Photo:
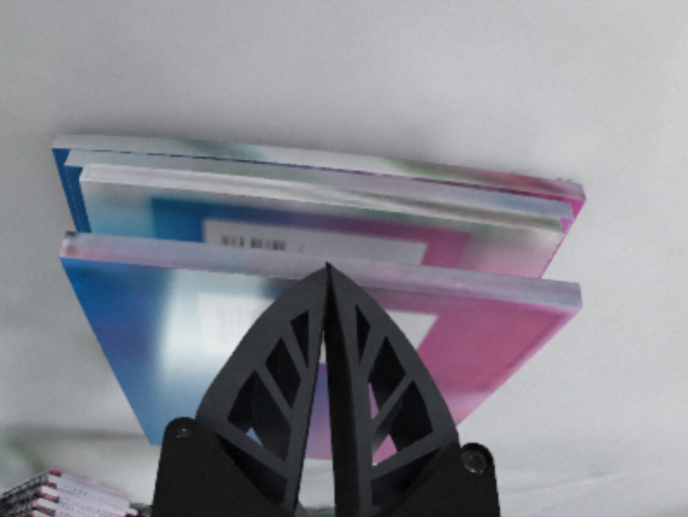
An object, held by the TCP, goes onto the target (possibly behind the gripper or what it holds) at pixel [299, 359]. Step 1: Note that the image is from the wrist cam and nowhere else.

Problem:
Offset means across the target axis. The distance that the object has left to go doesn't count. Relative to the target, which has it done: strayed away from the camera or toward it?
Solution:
toward
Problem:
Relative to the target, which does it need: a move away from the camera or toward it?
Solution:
away
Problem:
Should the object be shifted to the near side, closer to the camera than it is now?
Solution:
No
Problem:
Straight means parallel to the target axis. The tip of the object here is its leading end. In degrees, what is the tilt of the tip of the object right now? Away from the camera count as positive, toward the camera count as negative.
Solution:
-7°
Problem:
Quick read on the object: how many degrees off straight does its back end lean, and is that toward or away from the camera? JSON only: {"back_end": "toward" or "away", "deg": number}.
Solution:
{"back_end": "away", "deg": 7}
